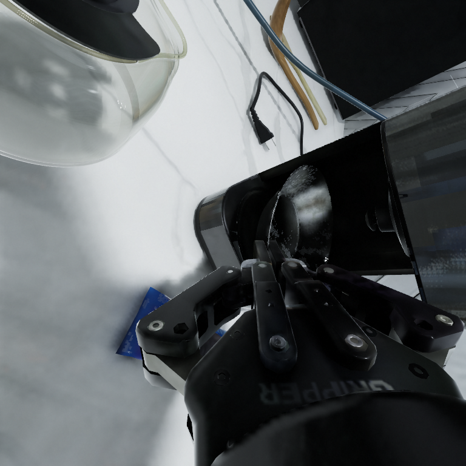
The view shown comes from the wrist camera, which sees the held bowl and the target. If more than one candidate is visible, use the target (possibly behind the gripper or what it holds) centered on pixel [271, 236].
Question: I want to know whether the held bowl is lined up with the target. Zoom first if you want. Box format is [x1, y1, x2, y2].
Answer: [160, 150, 350, 340]
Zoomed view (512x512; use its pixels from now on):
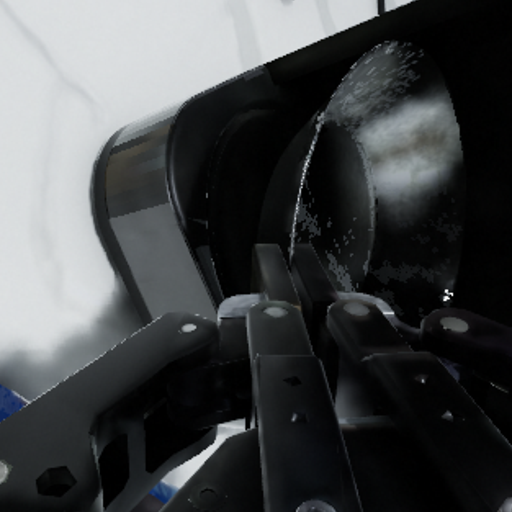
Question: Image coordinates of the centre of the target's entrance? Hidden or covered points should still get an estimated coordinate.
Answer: [298, 234]
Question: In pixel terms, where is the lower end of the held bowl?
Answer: [323, 235]
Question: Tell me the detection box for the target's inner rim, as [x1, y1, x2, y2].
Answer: [208, 100, 366, 375]
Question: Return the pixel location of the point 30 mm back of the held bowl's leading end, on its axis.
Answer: [399, 244]
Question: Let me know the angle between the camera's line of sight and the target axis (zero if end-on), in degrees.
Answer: 58°
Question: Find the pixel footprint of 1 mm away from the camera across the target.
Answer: 1.3
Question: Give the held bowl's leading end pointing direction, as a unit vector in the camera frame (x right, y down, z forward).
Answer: [-0.73, -0.10, 0.68]
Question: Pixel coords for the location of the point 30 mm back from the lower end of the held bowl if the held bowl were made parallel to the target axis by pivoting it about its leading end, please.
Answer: [399, 221]
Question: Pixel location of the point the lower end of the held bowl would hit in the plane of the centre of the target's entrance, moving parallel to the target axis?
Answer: [272, 244]
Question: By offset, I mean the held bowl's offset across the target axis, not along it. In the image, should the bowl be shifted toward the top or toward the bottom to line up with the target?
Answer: Toward the top
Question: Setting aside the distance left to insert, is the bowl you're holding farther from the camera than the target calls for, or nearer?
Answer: Nearer
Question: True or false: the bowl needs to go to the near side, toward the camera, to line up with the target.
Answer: False
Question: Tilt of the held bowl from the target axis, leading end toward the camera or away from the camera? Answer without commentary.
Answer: Away
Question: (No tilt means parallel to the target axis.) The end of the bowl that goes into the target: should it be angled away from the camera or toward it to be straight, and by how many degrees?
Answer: Toward the camera, 2°
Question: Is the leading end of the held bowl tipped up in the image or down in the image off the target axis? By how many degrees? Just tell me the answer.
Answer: Up, 15°
